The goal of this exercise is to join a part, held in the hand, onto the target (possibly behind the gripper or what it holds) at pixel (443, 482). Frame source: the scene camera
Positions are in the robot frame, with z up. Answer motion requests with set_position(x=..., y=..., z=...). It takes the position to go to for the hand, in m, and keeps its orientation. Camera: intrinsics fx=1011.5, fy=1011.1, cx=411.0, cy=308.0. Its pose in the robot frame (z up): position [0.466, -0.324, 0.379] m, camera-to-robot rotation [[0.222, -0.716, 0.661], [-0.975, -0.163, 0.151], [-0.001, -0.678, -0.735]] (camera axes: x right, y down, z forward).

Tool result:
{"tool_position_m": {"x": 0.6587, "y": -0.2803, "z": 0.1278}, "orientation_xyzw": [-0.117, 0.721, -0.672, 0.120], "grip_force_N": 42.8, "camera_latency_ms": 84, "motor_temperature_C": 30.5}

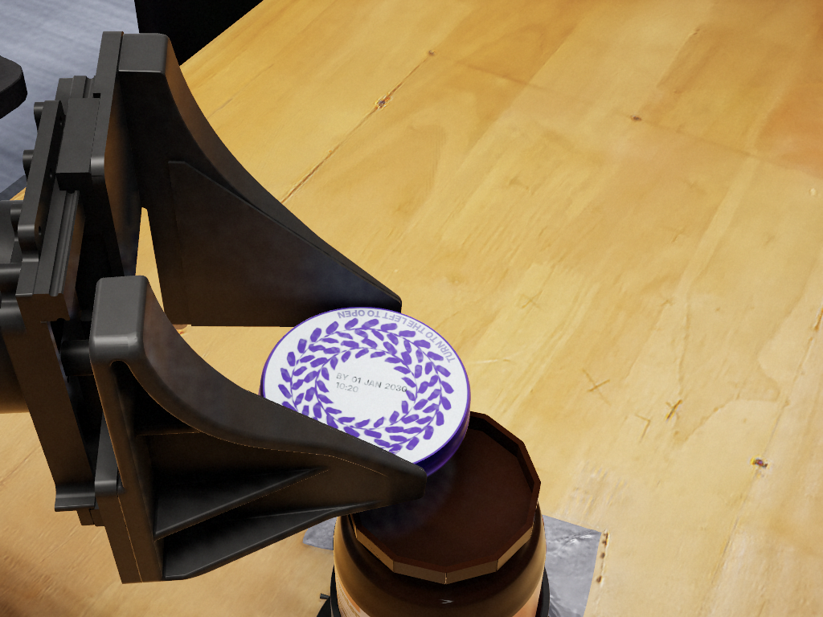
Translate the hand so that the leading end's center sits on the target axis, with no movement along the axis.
set_position(x=0.6421, y=-0.3093, z=0.1278)
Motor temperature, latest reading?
30.5 C
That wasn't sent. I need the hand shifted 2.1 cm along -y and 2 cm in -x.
set_position(x=0.6387, y=-0.3013, z=0.1278)
